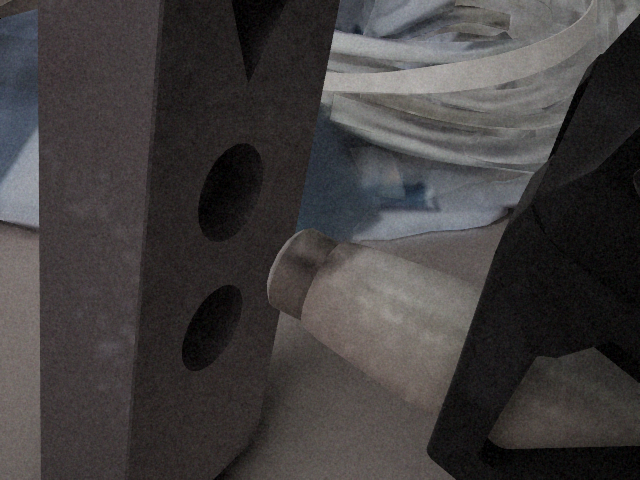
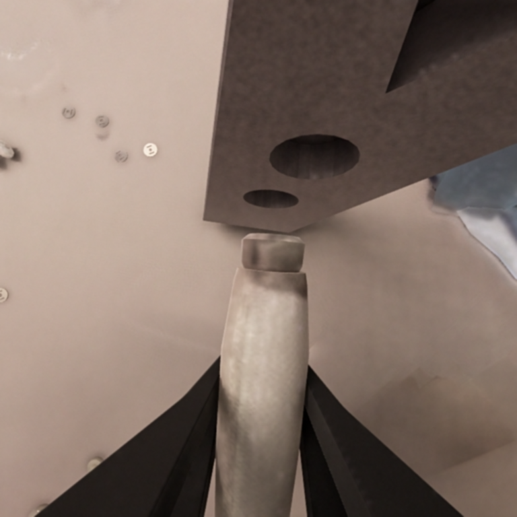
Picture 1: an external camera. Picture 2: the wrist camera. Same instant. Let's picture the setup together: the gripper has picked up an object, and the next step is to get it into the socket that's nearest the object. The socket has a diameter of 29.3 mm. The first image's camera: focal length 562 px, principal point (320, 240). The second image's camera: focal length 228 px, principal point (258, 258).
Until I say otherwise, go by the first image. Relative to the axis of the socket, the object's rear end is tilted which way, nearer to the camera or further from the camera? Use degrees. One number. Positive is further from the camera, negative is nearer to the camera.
4

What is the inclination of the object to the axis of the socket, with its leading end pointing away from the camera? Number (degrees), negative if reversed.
-4

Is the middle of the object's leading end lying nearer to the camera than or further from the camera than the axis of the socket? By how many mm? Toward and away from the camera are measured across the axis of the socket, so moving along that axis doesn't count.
Nearer, 3.4 mm

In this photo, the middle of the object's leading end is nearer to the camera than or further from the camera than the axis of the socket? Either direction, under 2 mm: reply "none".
Nearer

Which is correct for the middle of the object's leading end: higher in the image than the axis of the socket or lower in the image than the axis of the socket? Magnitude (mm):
Lower, 12.0 mm

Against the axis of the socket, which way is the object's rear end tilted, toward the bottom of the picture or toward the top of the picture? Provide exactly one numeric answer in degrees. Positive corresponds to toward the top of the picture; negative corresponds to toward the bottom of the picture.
-3
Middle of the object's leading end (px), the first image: (287, 264)
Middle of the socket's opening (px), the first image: (232, 193)
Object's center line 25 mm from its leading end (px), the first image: (372, 308)
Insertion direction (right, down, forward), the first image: [-0.86, -0.35, 0.38]
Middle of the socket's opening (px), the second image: (312, 161)
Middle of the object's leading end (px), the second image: (273, 236)
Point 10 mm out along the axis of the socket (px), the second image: (310, 190)
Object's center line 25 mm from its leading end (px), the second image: (268, 305)
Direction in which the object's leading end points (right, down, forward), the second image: [0.08, -1.00, -0.02]
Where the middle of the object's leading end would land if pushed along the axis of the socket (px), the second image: (279, 167)
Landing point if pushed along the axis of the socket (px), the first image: (209, 230)

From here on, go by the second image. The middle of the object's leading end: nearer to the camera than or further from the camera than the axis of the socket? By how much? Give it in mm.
Further, 5.3 mm
